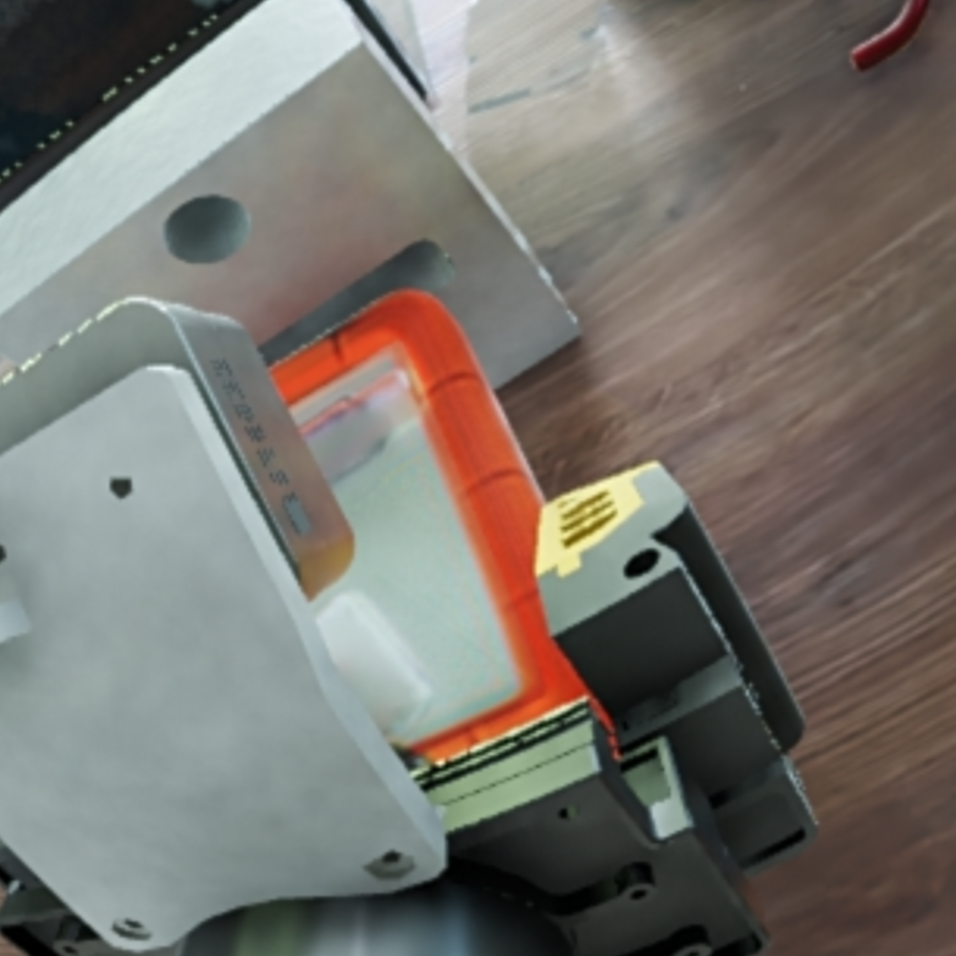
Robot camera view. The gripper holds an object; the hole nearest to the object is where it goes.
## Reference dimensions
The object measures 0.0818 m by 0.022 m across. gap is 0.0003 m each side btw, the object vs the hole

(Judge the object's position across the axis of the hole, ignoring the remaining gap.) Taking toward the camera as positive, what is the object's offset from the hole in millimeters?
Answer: 6.4 mm

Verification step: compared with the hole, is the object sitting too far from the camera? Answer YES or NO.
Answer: NO

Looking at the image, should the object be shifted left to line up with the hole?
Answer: No

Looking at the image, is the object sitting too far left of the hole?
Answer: Yes

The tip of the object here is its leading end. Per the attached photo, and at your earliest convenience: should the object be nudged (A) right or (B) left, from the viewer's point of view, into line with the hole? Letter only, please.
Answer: A
